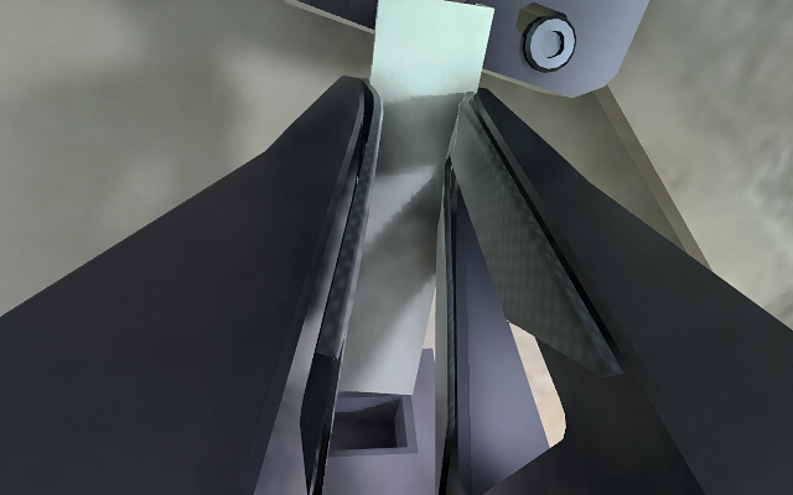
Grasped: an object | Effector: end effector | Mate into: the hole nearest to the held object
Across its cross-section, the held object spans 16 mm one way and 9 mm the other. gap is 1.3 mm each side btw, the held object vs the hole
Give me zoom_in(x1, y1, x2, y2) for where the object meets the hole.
zoom_in(160, 75, 580, 495)
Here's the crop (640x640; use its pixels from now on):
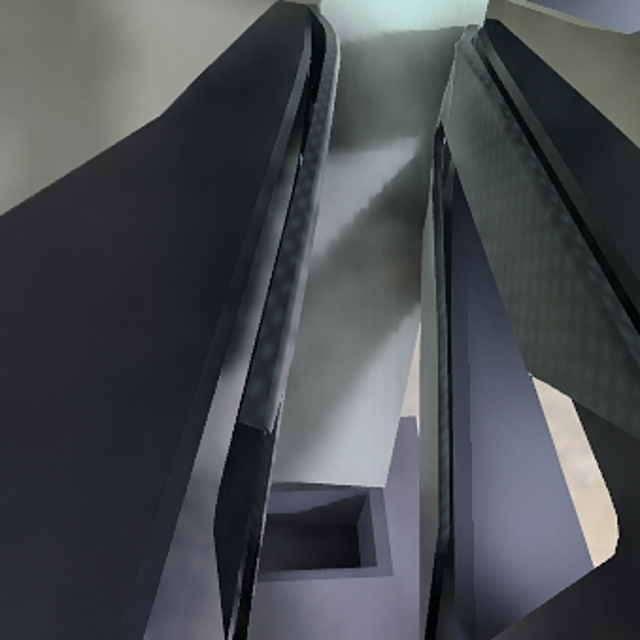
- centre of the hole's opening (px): (309, 529)
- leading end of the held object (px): (327, 460)
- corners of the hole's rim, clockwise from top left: (244, 492), (368, 489), (377, 567), (244, 572)
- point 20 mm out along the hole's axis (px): (325, 463)
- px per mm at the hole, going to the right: 6.9
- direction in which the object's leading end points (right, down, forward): [-0.14, 0.86, 0.48]
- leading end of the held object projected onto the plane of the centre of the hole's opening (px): (321, 484)
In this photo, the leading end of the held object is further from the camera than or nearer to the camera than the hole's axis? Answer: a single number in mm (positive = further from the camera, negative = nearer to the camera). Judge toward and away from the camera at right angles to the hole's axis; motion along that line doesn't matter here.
7.1
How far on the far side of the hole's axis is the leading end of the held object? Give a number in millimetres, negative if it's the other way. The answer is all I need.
7.1
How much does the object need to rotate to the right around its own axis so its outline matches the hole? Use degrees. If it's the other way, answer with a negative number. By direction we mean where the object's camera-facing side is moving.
5
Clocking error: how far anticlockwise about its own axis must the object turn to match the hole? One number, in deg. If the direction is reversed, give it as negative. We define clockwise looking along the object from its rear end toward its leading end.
5
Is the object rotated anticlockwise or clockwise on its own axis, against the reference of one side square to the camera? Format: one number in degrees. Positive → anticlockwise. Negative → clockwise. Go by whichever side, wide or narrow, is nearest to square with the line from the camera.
7
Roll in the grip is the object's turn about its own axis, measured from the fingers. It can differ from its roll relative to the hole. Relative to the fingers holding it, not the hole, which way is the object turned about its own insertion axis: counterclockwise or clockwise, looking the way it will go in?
Counterclockwise
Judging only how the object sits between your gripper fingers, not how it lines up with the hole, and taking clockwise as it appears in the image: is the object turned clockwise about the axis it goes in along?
No
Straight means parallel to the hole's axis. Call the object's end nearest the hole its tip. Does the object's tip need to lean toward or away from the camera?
It needs to lean away from the camera.
